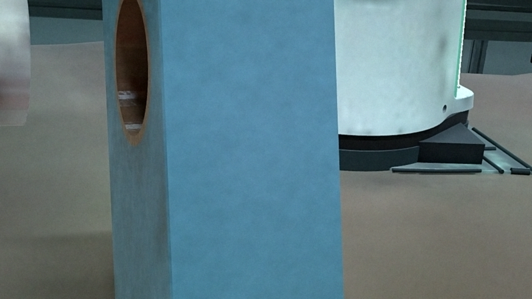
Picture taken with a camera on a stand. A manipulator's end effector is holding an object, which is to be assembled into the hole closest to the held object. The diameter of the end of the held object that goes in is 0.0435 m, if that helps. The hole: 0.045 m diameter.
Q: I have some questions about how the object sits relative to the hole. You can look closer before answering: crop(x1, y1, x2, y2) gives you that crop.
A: crop(0, 0, 270, 270)
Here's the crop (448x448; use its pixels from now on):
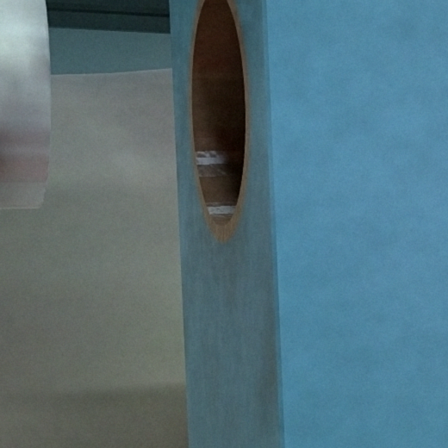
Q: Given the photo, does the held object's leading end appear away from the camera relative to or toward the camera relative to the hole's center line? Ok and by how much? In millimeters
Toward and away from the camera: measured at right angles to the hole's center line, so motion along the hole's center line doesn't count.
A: 1.2 mm toward
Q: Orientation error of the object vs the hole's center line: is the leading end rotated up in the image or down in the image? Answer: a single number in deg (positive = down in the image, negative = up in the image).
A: 1
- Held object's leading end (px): (37, 88)
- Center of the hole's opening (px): (216, 109)
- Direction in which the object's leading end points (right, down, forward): [0.93, -0.03, 0.37]
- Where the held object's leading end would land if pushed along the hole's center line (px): (217, 87)
